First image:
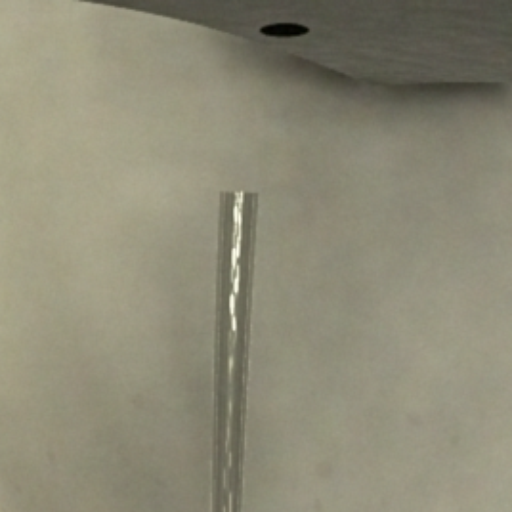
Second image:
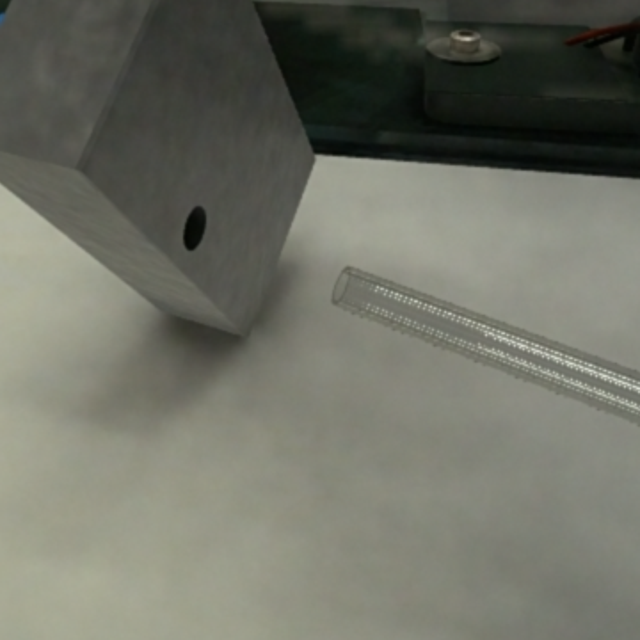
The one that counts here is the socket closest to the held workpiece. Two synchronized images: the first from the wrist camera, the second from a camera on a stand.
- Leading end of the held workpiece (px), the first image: [239, 192]
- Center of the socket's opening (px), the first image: [284, 30]
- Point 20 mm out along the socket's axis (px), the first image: [286, 135]
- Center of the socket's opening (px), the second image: [195, 228]
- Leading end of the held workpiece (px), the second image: [341, 286]
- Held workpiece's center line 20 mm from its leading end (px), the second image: [467, 333]
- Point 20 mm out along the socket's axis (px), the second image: [299, 255]
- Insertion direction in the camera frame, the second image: [-0.90, -0.25, 0.35]
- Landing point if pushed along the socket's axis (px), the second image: [171, 240]
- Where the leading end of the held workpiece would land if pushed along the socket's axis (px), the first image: [235, 28]
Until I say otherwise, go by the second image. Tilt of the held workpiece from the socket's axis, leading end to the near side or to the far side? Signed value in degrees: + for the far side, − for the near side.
2
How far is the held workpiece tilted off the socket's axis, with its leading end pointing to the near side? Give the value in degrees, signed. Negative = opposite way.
-2
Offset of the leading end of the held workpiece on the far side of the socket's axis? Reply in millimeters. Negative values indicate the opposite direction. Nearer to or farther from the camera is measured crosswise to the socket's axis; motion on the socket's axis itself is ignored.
-7.6
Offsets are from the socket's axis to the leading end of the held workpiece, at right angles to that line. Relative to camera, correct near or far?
Far
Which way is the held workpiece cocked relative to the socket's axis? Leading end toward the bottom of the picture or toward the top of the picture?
Up
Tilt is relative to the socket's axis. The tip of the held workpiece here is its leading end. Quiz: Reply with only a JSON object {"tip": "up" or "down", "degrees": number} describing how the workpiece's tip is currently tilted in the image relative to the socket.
{"tip": "up", "degrees": 5}
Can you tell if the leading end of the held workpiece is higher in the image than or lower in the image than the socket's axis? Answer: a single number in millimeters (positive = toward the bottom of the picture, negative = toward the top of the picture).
3.0
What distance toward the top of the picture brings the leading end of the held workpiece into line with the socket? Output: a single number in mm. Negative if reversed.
3.0
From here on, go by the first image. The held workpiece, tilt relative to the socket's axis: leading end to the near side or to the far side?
Near side
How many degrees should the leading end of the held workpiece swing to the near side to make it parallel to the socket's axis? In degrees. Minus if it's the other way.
-3
